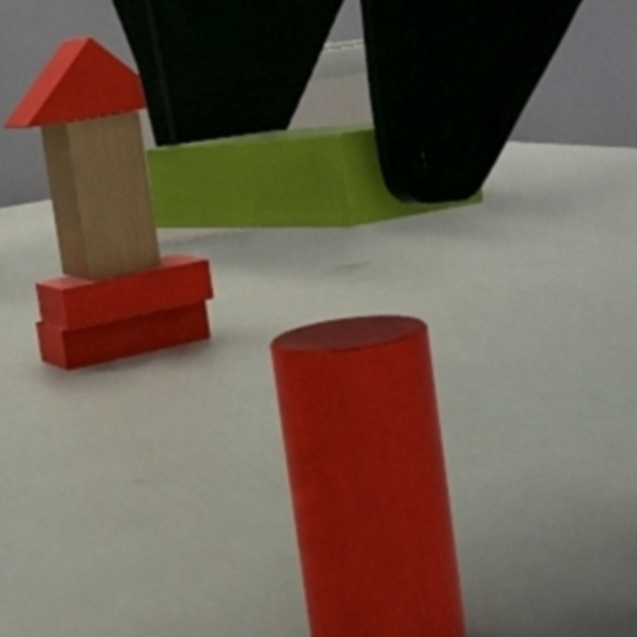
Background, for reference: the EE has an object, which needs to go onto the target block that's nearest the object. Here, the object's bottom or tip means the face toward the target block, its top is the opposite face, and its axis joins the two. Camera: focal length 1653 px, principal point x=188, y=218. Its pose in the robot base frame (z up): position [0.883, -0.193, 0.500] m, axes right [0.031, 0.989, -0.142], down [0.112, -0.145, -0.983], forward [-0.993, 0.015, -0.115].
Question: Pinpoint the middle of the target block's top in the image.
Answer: x=348, y=332
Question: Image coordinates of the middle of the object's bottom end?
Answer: x=310, y=216
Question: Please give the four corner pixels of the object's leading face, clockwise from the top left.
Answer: x=154, y=228, x=278, y=207, x=484, y=202, x=350, y=227
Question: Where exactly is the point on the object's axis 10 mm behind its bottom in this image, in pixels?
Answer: x=303, y=152
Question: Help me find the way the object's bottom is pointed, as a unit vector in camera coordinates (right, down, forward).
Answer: [0.12, 0.99, 0.07]
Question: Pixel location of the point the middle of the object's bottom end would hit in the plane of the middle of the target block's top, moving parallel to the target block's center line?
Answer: x=326, y=333
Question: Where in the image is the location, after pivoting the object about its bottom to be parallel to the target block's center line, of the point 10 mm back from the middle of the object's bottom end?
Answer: x=301, y=152
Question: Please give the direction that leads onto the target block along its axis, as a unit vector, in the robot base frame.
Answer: [0.00, 0.00, -1.00]
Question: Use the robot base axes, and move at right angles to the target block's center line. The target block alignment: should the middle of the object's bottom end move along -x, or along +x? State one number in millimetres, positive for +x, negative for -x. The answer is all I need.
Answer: 1.7
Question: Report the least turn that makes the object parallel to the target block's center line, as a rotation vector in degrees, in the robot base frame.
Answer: [1, 2, 0]
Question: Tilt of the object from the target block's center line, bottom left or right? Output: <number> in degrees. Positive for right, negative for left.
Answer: -1.0
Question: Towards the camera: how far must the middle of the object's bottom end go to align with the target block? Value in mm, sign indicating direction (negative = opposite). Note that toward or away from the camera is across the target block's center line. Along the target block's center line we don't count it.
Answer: 1.3
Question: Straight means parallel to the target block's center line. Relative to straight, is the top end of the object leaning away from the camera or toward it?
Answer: It leans 2.5 degrees away from the camera.
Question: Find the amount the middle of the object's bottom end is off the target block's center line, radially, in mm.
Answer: 3.6 mm
